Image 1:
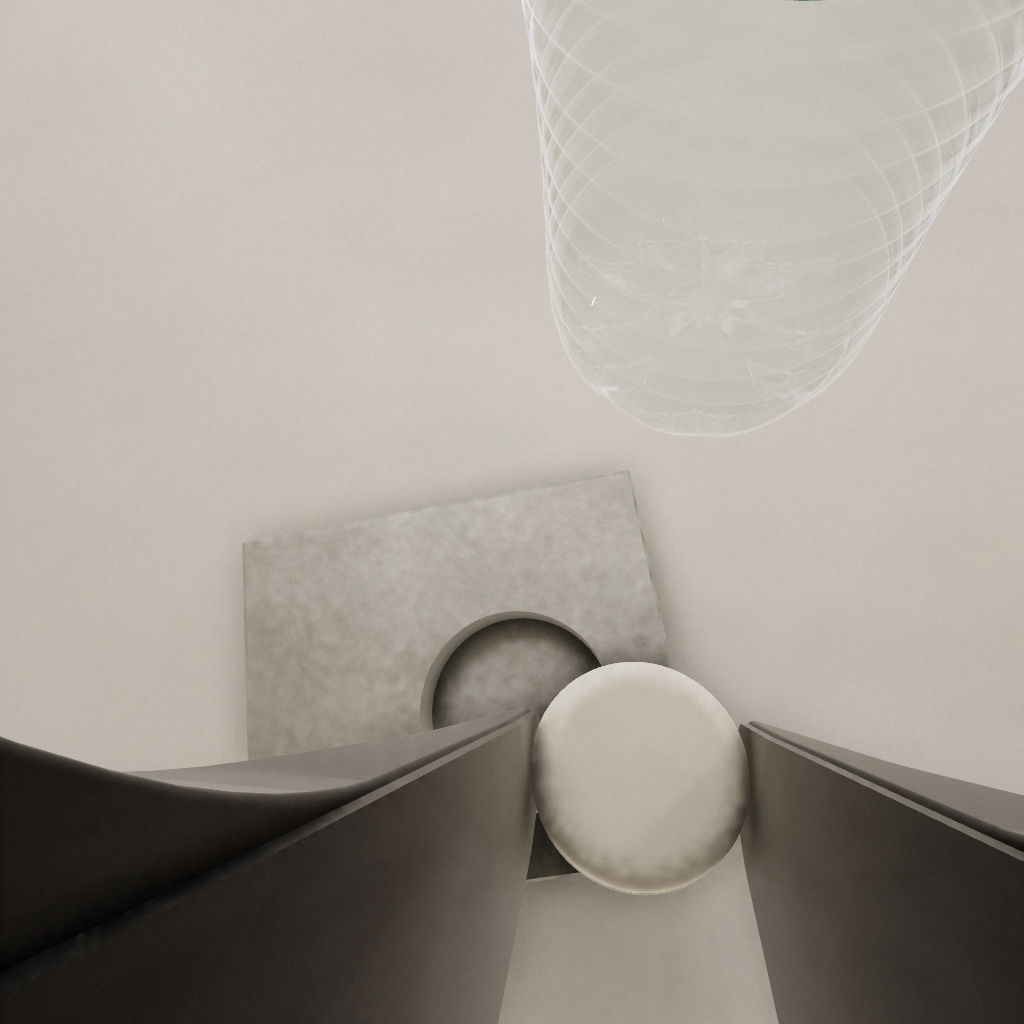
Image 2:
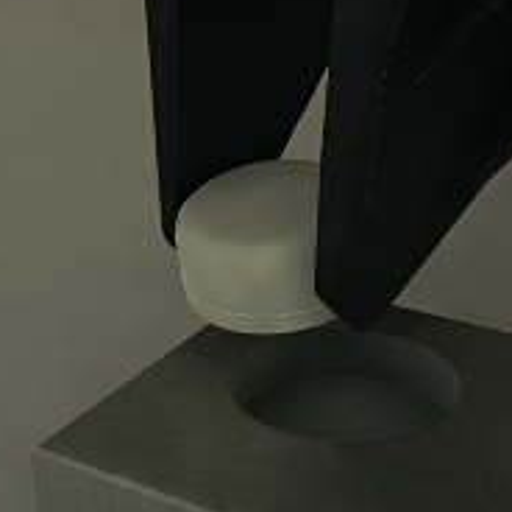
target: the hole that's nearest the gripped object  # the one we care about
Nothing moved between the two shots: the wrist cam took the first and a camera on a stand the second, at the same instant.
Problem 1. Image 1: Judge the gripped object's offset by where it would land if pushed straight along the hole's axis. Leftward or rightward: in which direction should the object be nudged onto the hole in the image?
Leftward

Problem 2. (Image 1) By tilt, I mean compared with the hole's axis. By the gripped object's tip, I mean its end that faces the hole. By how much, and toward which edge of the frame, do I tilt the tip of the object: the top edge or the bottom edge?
11.2° toward the top edge

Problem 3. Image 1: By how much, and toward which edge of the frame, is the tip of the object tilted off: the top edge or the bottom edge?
11.2° toward the bottom edge

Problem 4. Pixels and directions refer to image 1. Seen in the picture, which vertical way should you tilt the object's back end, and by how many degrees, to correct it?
Down, 11.2°

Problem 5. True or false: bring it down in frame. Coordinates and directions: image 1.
False
